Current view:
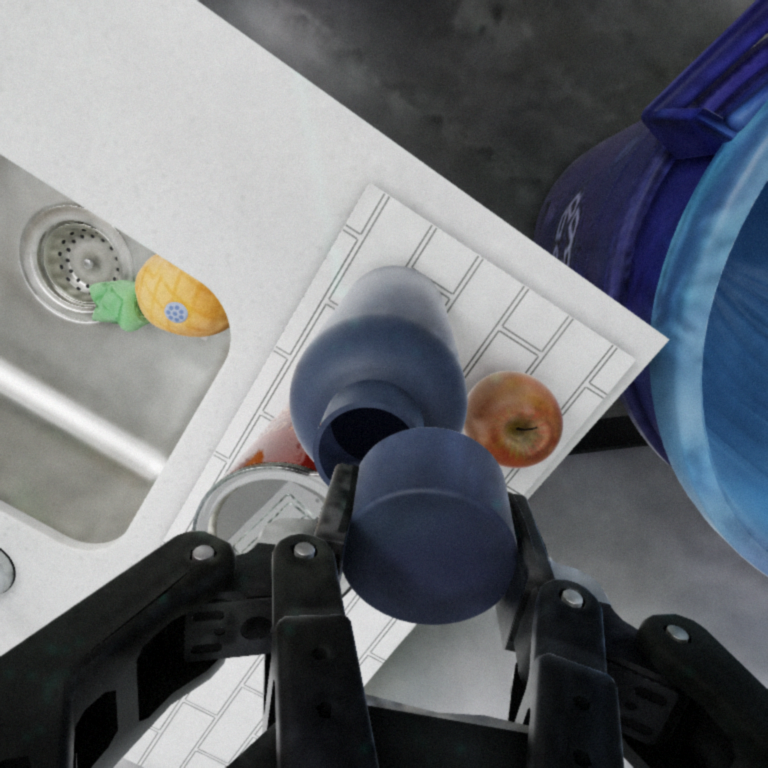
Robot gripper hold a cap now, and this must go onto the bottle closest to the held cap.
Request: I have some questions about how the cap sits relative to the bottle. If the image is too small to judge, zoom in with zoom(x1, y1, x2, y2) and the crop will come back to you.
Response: zoom(230, 260, 640, 670)
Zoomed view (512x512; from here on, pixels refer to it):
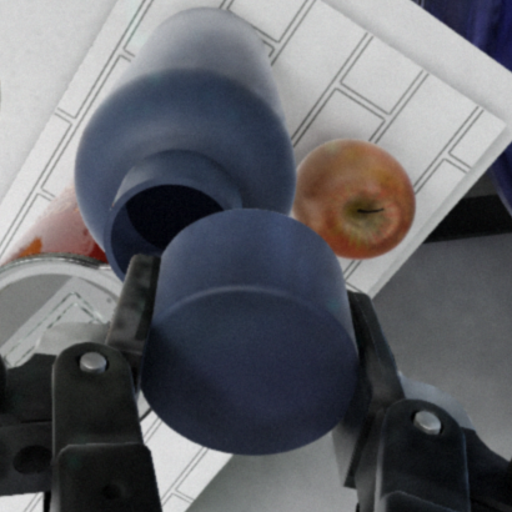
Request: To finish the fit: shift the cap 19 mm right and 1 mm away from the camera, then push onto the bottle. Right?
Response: Not yet. That move goes the wrong way. Swing the cap's rear end 7° towards the camera, pivoting on its leading end. Shift the cap 19 mm left and 1 mm away from the camera. Then push it straight on.
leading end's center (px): [248, 288]
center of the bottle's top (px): [172, 242]
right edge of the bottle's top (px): [243, 247]
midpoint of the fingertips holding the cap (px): [244, 305]
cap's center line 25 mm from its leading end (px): [246, 367]
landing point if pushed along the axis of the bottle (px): [246, 243]
